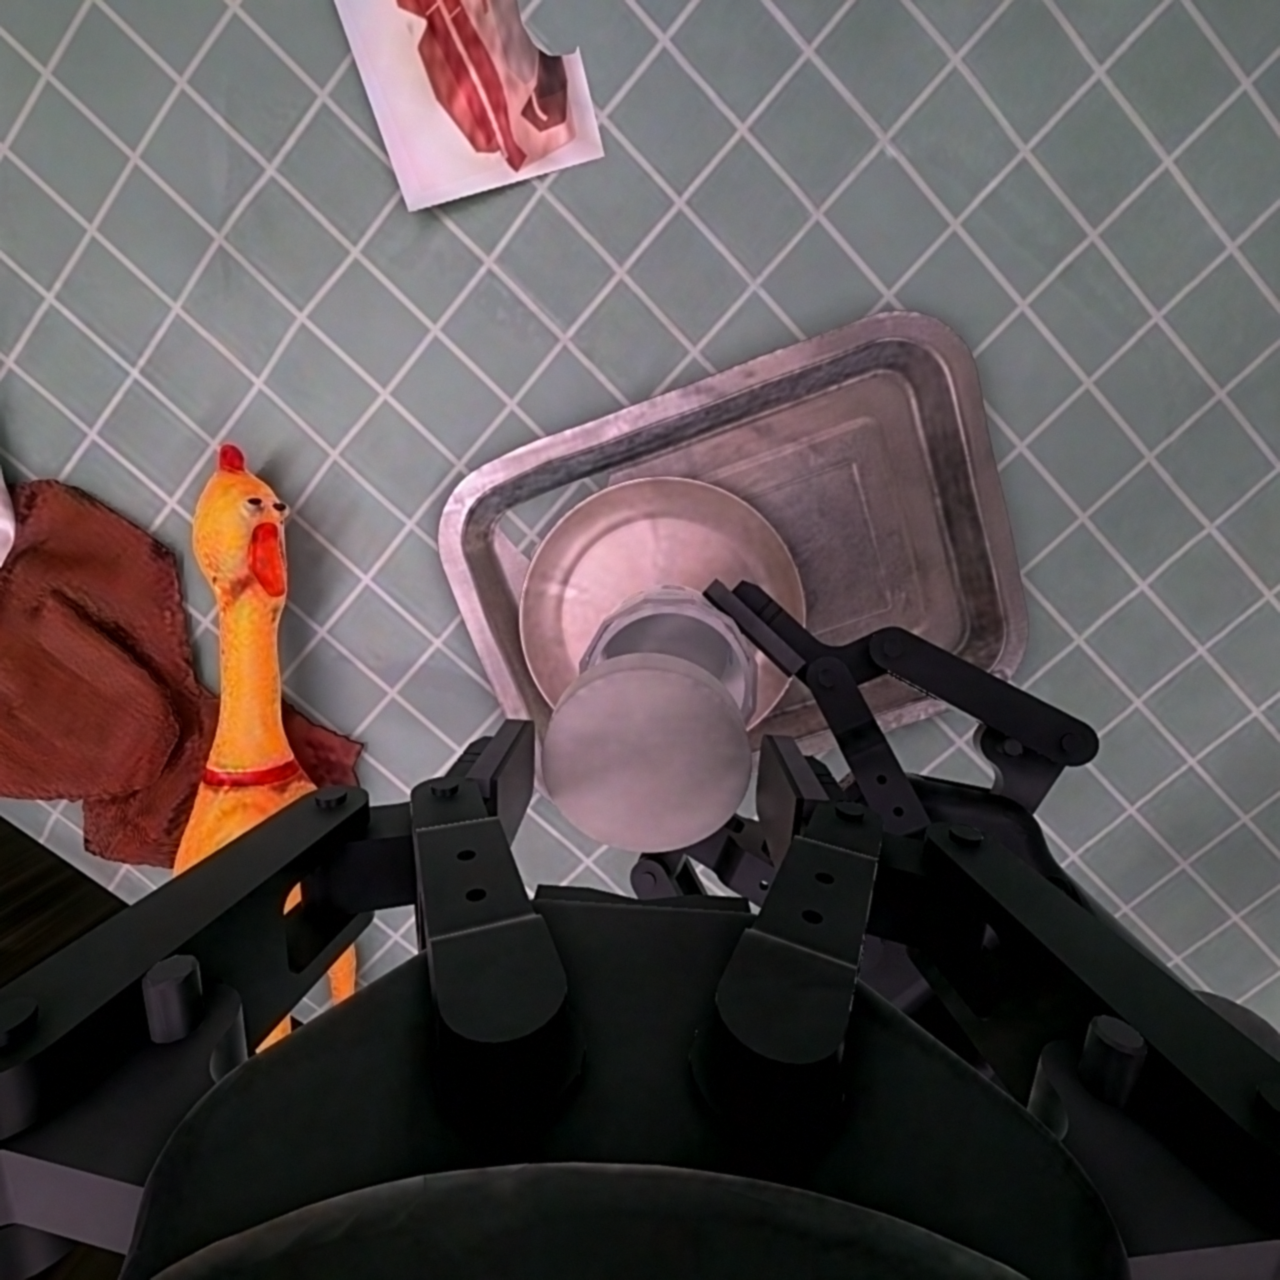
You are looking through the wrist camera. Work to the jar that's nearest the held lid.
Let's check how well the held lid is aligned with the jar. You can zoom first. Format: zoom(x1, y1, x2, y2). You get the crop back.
zoom(470, 540, 890, 960)
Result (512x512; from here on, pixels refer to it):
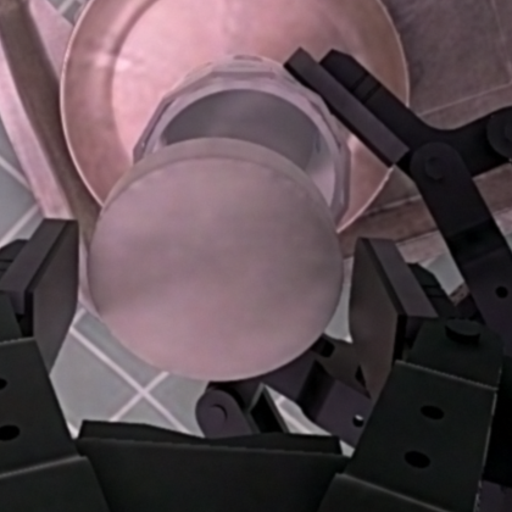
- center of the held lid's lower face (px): [223, 253]
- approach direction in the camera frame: [0.03, -0.21, 0.98]
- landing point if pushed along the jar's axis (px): [223, 241]
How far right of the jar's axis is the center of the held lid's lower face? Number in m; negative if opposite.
-0.0044
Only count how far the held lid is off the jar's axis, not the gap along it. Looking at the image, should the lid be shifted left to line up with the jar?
No
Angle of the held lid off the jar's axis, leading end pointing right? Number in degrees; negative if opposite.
1
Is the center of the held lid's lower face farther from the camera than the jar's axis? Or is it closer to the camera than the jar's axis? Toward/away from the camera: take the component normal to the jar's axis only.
farther
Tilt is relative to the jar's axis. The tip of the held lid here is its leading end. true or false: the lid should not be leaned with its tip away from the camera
false
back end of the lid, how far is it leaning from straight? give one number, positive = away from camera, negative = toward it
+8°
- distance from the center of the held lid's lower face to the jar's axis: 0.0153 m
